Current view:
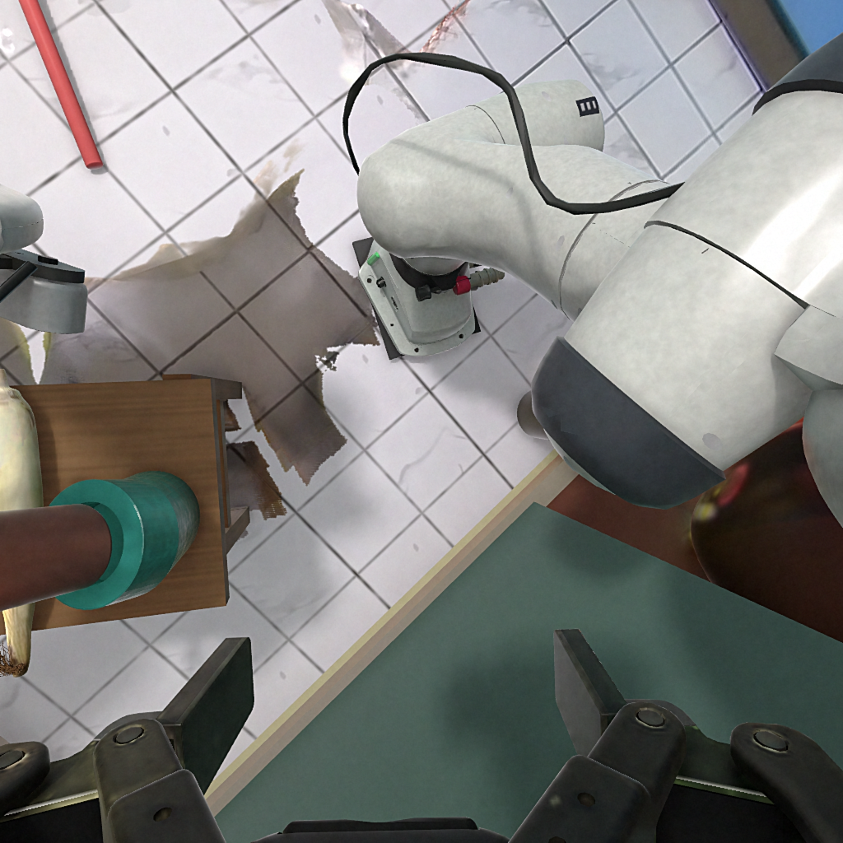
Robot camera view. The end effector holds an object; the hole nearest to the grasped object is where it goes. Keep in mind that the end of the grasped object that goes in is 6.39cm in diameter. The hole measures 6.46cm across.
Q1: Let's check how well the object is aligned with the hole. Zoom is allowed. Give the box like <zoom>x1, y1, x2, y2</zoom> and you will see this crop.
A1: <zoom>0, 400, 200, 600</zoom>
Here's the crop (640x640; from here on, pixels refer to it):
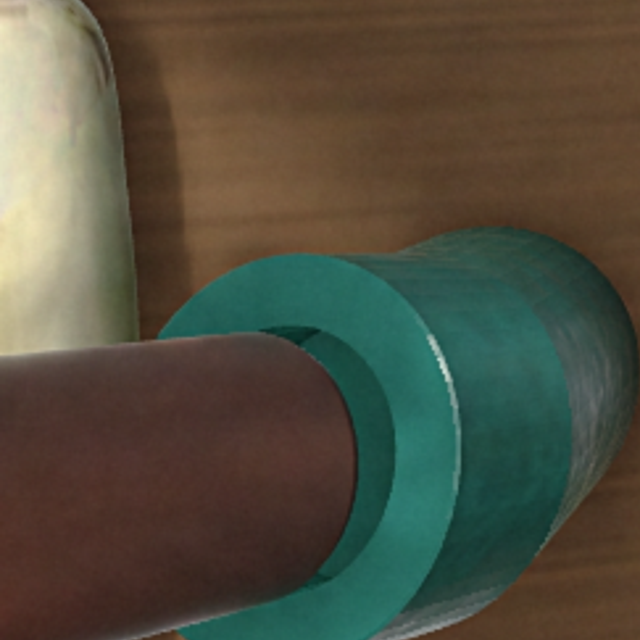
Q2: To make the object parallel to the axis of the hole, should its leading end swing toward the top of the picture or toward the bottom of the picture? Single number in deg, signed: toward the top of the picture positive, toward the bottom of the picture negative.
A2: -1.9
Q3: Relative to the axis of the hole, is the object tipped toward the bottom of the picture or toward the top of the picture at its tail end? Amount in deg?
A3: Down, 1.9°
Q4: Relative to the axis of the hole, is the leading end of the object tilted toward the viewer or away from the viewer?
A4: Toward
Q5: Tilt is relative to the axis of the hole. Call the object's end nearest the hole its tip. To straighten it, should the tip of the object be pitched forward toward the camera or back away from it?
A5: The tip should be pitched back away from the camera.
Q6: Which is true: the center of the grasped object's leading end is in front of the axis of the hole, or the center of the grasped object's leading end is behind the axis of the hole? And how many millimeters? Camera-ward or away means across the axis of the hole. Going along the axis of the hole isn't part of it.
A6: In front, 0.4 mm
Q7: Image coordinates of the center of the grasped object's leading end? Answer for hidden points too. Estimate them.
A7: (262, 465)
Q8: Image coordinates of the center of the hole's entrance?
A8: (281, 459)
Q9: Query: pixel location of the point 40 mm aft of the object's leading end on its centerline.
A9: (85, 497)
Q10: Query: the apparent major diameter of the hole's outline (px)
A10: 273 px
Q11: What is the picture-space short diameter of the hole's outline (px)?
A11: 222 px
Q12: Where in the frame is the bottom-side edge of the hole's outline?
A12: (287, 596)
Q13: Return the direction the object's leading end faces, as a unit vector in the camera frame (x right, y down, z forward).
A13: [0.29, 0.07, 0.95]
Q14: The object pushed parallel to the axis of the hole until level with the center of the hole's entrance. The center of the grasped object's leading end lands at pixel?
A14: (283, 462)
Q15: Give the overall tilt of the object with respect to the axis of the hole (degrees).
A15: 6.1°
